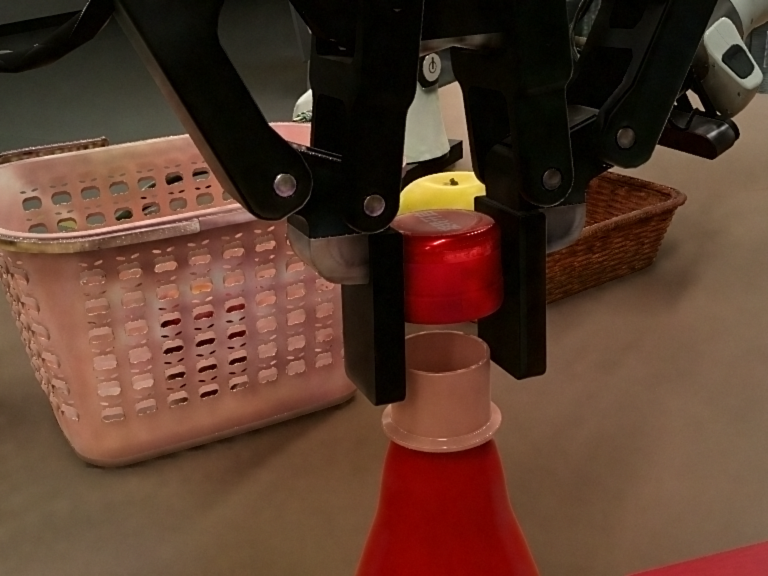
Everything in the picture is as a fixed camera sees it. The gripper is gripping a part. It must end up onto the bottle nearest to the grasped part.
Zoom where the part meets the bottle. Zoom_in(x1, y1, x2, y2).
zoom_in(300, 160, 590, 450)
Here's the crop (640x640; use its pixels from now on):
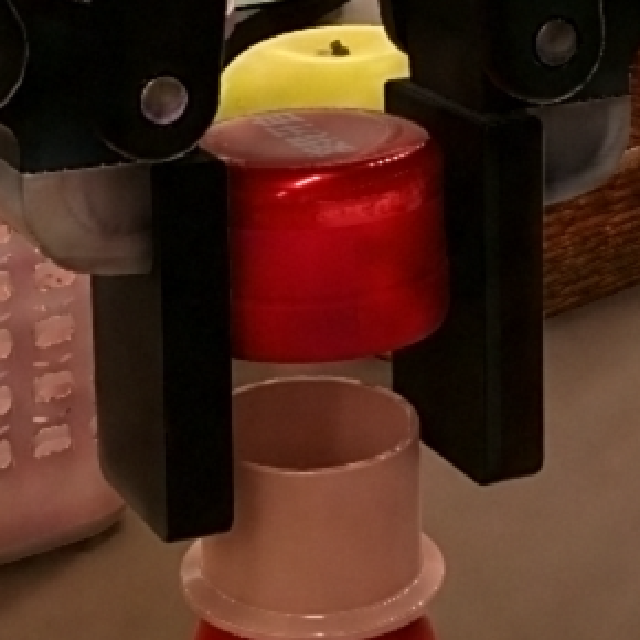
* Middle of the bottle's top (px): (307, 421)
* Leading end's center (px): (311, 316)
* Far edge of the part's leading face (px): (310, 274)
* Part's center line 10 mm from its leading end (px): (306, 223)

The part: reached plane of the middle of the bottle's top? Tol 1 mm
No
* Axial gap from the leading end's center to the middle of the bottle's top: 12.8 mm
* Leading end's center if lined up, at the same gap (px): (304, 308)
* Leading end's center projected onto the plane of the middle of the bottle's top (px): (313, 429)

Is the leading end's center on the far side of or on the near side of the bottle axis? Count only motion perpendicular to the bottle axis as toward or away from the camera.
Near side

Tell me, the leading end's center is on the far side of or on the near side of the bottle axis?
Near side

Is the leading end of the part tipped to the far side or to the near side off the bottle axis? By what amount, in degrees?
4 deg to the near side

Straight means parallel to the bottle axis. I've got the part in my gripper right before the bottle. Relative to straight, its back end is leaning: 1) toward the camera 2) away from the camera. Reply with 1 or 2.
2
